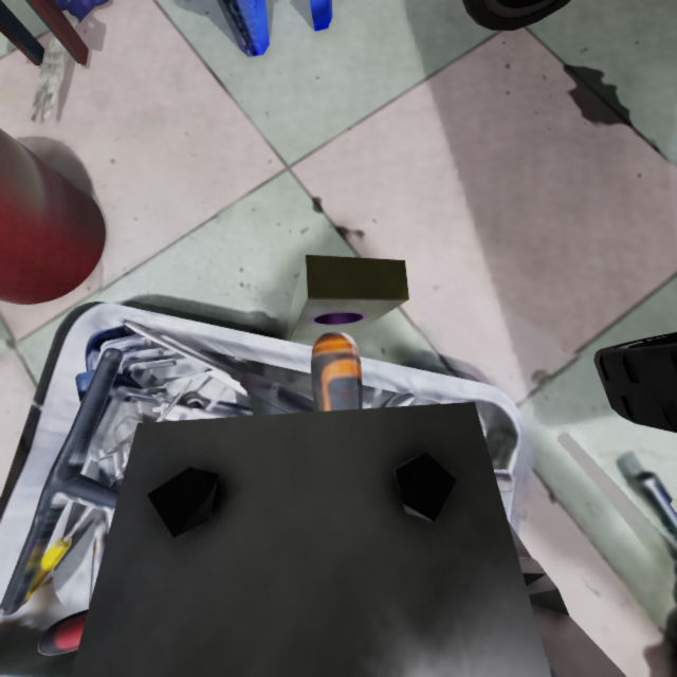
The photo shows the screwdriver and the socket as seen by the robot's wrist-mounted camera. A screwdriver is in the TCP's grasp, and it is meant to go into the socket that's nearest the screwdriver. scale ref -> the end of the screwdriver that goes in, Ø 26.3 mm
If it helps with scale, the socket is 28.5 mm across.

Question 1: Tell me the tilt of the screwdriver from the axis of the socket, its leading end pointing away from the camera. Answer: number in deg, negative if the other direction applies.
6

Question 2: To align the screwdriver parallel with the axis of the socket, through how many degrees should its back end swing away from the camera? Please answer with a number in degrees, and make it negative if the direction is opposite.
6

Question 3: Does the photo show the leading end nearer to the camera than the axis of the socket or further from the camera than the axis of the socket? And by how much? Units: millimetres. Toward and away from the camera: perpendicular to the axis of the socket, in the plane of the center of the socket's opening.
Hard to tell from this view: probably between 3 mm nearer and 9 mm further. A closer look or another angle would help.
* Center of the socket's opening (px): [338, 319]
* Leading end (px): [334, 333]
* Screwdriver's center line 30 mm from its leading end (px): [337, 386]
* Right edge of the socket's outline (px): [363, 317]
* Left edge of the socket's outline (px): [313, 320]
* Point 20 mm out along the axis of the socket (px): [340, 353]
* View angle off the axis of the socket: 77°
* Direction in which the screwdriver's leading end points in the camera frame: [-0.06, -0.96, 0.26]
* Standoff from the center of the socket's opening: 8 mm
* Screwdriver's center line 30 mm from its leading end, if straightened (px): [337, 386]
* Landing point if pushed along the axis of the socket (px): [333, 319]
